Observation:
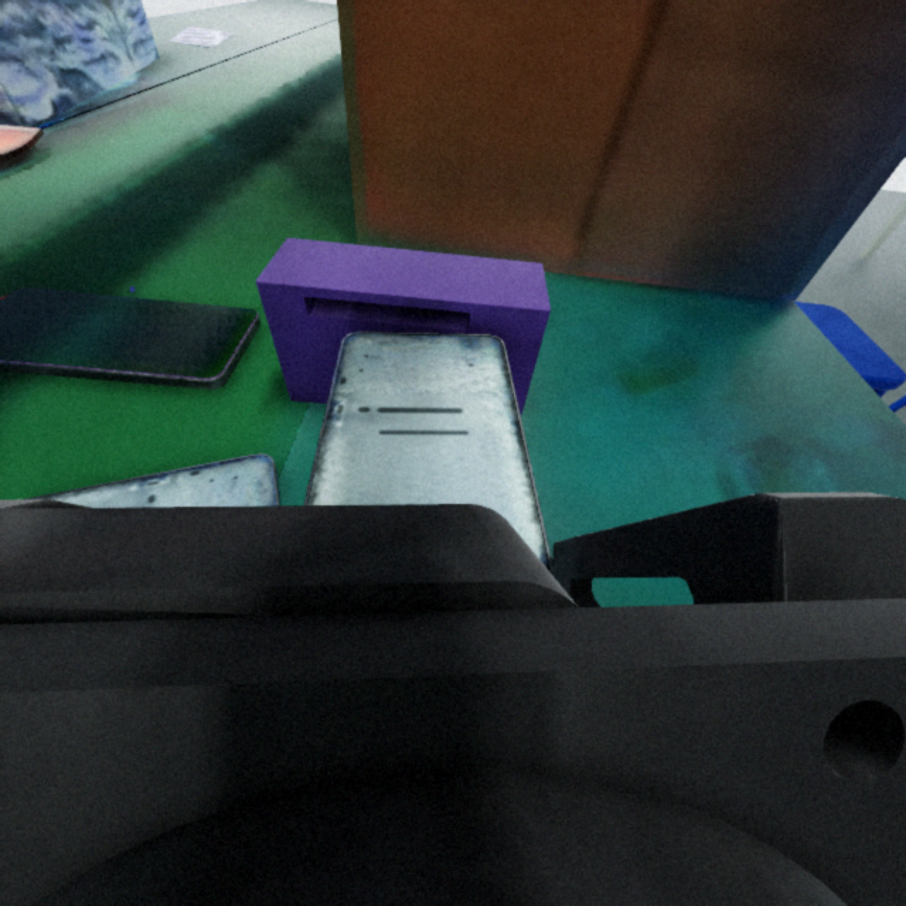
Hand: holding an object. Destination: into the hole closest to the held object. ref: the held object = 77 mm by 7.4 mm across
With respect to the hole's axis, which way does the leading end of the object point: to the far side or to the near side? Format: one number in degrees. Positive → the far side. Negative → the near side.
2.4
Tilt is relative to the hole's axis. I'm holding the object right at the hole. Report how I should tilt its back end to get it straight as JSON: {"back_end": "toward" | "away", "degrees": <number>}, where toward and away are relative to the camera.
{"back_end": "away", "degrees": 2.4}
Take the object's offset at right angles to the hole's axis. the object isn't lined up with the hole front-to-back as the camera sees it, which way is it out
back, away from the camera
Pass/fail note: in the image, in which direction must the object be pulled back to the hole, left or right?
Left
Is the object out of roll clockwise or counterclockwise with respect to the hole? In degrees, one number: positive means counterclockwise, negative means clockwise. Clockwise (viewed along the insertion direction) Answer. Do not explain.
1.3
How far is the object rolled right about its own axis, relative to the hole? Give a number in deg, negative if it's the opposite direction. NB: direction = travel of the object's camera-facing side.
-1.3
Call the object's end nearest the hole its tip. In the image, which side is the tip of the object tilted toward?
Left
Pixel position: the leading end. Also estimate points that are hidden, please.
(424, 339)
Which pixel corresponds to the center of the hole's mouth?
(387, 314)
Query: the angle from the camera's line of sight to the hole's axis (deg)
33.1
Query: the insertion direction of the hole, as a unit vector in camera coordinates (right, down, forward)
[0.06, -0.76, 0.65]
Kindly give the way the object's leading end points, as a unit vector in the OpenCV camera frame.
[-0.04, -0.75, 0.66]
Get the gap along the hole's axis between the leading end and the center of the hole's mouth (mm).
7.0
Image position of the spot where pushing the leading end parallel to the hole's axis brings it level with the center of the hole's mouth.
(425, 331)
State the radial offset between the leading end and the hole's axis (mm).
20.2
